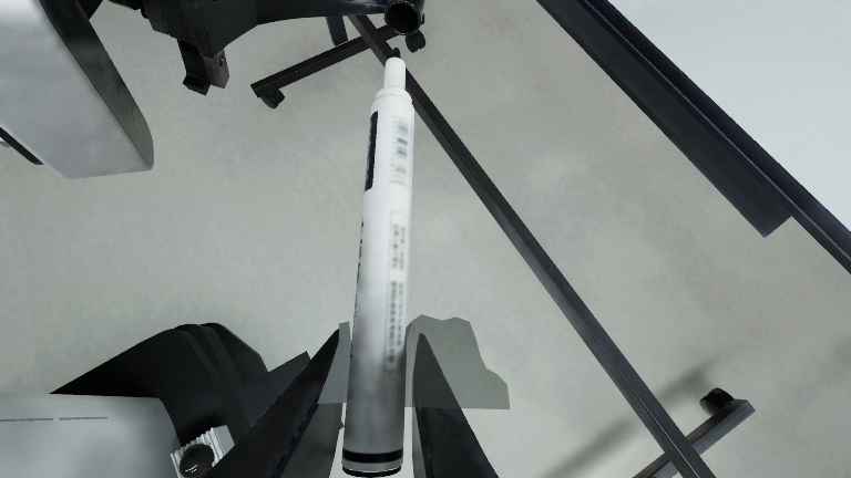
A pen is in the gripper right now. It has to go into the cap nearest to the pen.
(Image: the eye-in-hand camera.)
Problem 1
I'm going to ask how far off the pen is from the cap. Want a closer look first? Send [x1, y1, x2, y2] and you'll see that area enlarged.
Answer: [320, 0, 480, 160]
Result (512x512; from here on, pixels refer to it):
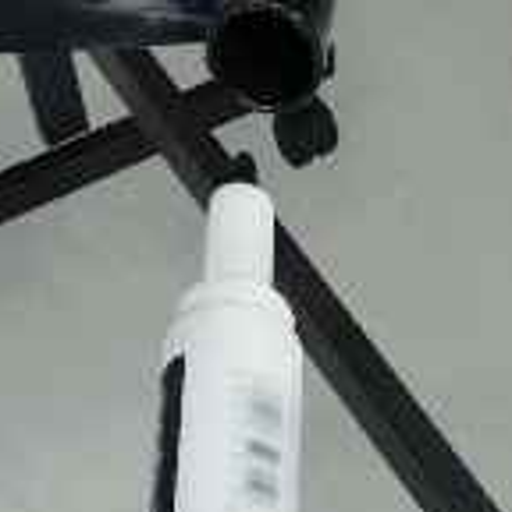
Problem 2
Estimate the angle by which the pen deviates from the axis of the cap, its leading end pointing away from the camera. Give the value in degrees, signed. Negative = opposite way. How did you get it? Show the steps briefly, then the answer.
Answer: If it were straight, the pen would be seen about 41° from end-on
It's seen about 45° from end-on
Its back end leans 45 - 41 = 4° further from the camera, so its leading end points nearer to the camera
Answer: -4
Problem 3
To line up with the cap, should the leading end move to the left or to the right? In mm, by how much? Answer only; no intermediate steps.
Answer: Left, 0.6 mm
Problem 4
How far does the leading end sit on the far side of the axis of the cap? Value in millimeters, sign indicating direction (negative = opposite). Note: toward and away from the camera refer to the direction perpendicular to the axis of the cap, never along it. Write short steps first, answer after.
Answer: Leading end at x=244, y=154, cap at x=264, y=60
Gap along the axis ≈ 13.6 mm
Pushed straight in, it lands at x=265, y=75
Its miss has a component of 13.3 px further from the camera
Scale that way ≈ 7.58 px/mm
Offset = 13.3 / 7.58 = 1.8 mm
Answer: 1.8
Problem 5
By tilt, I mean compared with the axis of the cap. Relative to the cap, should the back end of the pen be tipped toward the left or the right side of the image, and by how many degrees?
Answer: Toward the left side, 9 degrees
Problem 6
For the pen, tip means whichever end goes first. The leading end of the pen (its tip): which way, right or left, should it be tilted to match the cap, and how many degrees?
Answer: Right, 9°
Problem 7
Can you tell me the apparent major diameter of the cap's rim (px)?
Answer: 104 px
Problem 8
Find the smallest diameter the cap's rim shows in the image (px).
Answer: 87 px
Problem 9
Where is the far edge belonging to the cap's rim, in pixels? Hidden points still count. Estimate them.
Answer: x=252, y=102
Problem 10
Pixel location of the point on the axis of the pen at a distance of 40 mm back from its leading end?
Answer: x=227, y=453
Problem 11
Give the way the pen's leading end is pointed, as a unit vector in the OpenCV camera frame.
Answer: [0.02, -0.95, 0.30]
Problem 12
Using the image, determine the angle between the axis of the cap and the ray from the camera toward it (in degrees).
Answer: 37°
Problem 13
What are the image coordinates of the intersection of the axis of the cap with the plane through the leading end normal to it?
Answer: x=242, y=139
